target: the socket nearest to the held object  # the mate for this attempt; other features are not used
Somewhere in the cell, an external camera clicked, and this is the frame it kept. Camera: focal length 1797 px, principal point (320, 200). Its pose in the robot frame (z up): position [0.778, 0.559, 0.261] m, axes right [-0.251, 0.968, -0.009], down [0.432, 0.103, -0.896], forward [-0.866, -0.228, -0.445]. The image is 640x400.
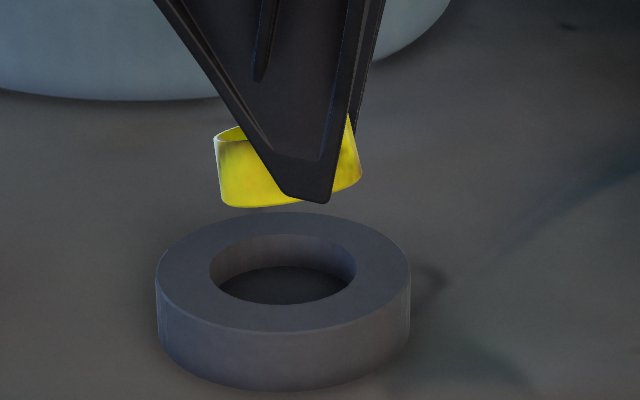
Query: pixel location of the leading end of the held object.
(292, 189)
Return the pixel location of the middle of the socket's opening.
(282, 268)
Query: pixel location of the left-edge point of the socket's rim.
(208, 269)
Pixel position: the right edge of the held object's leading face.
(363, 176)
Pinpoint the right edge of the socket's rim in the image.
(357, 266)
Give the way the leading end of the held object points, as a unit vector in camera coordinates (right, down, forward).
[0.18, 0.96, 0.19]
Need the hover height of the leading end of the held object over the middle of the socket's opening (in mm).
29 mm
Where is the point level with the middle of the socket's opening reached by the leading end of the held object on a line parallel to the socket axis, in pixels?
(294, 284)
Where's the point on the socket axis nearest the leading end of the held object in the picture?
(280, 174)
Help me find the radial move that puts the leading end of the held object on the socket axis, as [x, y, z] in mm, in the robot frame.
[-8.5, -5.7, 0.0]
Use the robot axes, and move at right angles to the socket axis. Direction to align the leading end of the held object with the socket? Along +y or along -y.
-y
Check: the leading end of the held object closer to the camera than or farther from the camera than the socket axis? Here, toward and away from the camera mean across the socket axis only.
closer
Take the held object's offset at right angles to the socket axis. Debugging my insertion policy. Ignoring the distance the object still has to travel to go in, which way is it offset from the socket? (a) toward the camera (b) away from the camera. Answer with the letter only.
a
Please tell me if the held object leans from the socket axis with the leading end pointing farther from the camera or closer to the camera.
closer
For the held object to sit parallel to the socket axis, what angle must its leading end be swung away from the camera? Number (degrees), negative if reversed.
15
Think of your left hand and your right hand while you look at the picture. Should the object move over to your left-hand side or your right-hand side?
It should move over to the left-hand side.
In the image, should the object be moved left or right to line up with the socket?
Left
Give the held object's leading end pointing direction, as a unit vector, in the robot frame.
[0.21, 0.23, -0.95]
